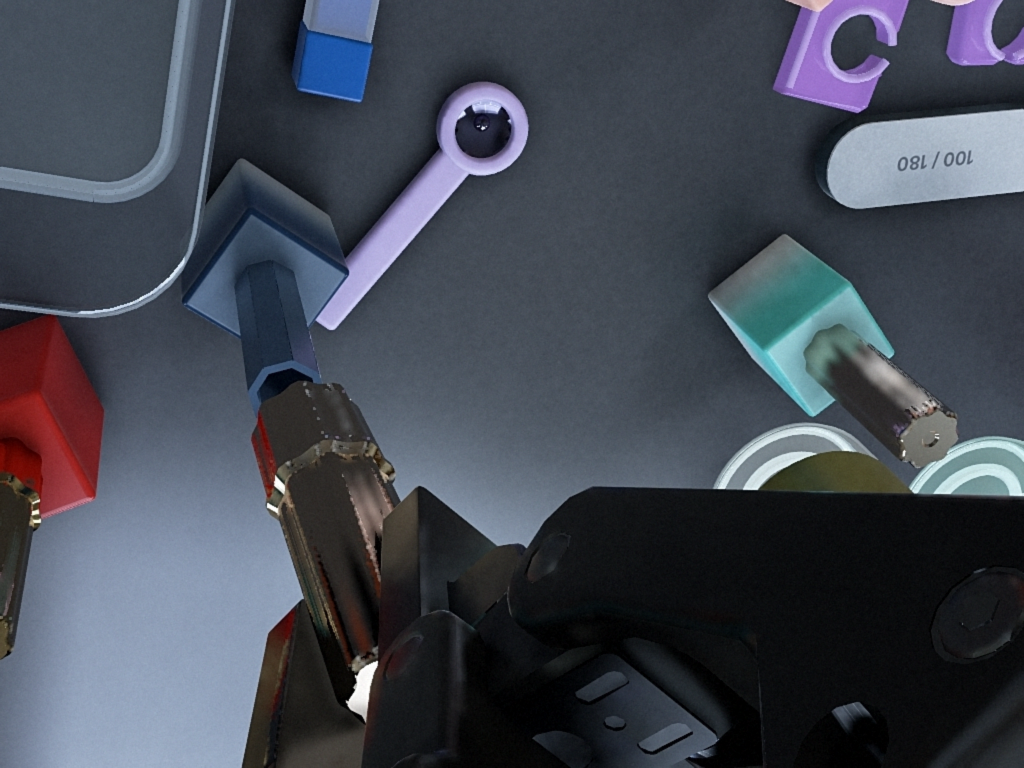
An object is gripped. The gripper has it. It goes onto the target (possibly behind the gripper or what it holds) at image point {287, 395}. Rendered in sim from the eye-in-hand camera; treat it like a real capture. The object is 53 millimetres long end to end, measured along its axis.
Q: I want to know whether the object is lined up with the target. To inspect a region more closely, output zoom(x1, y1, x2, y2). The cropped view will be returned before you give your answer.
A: zoom(20, 190, 510, 680)
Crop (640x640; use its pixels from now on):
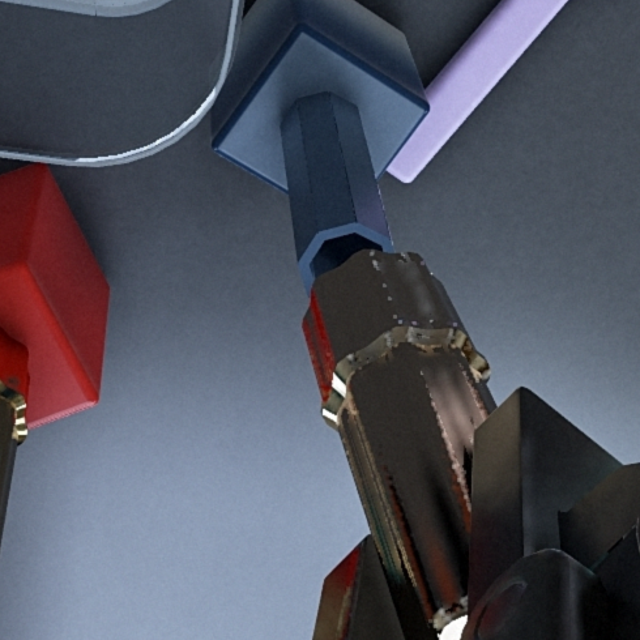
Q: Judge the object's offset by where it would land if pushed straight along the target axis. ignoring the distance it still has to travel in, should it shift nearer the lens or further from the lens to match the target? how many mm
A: further from the lens, 8 mm
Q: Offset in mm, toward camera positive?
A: 8 mm
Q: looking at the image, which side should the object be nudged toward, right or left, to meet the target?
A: left
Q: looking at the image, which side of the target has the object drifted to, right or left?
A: right
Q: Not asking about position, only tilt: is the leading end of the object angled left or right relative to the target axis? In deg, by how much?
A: 6 degrees left
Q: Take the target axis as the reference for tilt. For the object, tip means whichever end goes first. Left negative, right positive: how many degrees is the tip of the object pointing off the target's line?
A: -6°
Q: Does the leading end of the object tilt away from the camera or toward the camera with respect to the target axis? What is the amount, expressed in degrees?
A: 9 degrees toward
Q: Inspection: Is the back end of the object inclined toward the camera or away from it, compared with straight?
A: The back end is inclined 9° away from the camera.
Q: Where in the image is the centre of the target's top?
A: (349, 268)
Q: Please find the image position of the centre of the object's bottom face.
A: (374, 307)
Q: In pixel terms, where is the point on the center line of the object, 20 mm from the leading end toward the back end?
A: (417, 416)
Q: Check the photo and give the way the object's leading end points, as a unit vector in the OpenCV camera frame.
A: [-0.36, -0.55, 0.75]
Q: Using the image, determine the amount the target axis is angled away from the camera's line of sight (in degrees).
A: 27
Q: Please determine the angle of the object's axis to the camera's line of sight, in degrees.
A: 38
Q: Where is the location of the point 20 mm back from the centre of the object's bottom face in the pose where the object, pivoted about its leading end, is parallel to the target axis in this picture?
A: (393, 396)
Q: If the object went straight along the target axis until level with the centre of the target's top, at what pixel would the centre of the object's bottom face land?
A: (354, 212)
